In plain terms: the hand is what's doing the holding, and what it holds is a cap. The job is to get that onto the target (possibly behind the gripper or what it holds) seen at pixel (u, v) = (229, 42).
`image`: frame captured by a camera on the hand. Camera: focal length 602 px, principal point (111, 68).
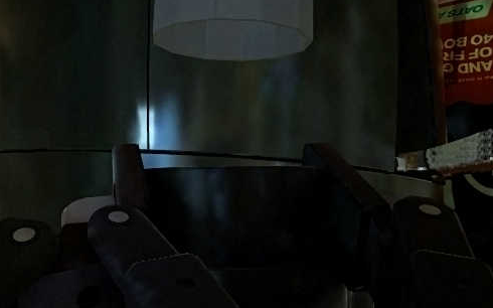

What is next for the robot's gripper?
Tilt the cap's tail end 5° left, pivoting on its leading end. Move the cap 7.9 mm to the near side. Then guide it straight on.
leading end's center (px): (226, 168)
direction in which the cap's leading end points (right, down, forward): [-0.02, -0.98, 0.21]
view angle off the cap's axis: 88°
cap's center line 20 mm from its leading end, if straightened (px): (223, 247)
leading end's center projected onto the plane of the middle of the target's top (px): (229, 49)
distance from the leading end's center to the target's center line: 7.9 mm
